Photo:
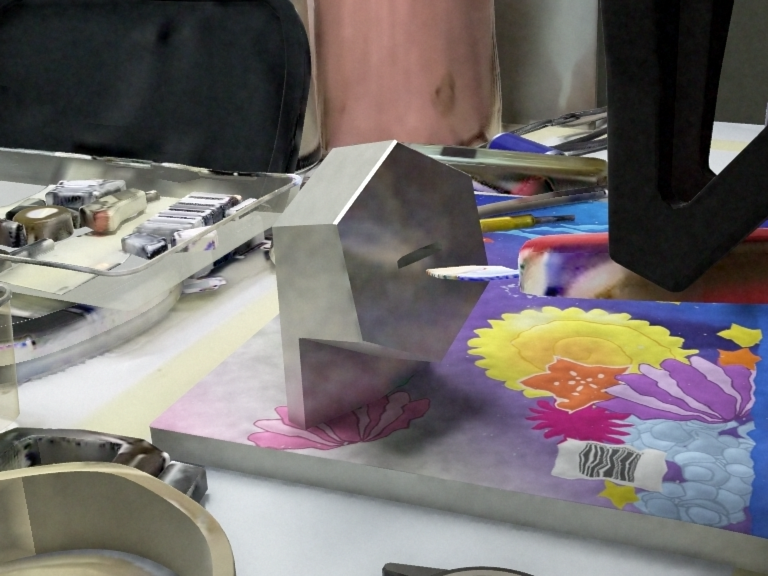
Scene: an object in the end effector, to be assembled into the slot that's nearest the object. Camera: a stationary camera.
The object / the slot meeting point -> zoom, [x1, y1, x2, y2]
[310, 110, 580, 380]
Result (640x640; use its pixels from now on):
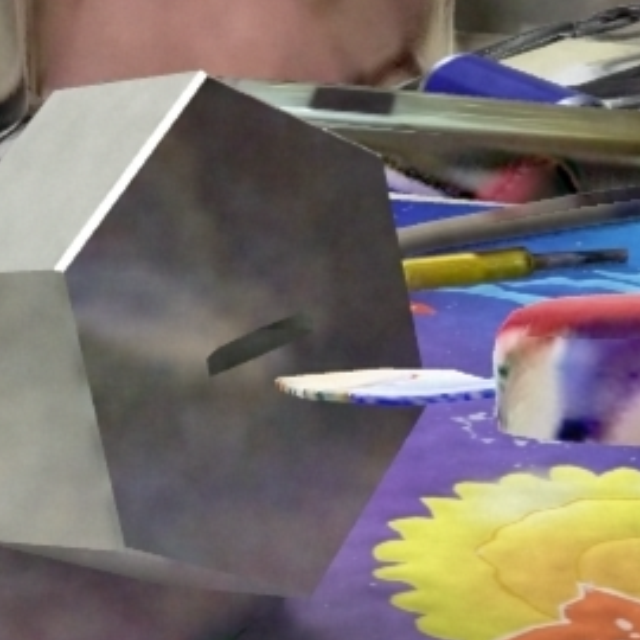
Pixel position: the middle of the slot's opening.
(260, 341)
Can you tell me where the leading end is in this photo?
(276, 383)
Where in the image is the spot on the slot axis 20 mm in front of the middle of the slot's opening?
(417, 339)
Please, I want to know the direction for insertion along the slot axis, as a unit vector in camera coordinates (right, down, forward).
[-0.69, -0.01, 0.72]
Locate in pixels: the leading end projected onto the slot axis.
(269, 341)
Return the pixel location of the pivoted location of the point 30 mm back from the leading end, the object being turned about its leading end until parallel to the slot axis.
(521, 383)
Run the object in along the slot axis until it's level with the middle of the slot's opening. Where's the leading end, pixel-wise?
(268, 383)
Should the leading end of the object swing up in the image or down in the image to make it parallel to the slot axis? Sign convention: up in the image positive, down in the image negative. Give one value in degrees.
0
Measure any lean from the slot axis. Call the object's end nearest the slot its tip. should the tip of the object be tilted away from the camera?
yes
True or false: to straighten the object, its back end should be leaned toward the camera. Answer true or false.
true
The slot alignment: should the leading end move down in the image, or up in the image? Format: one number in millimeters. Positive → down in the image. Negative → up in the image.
-4.1
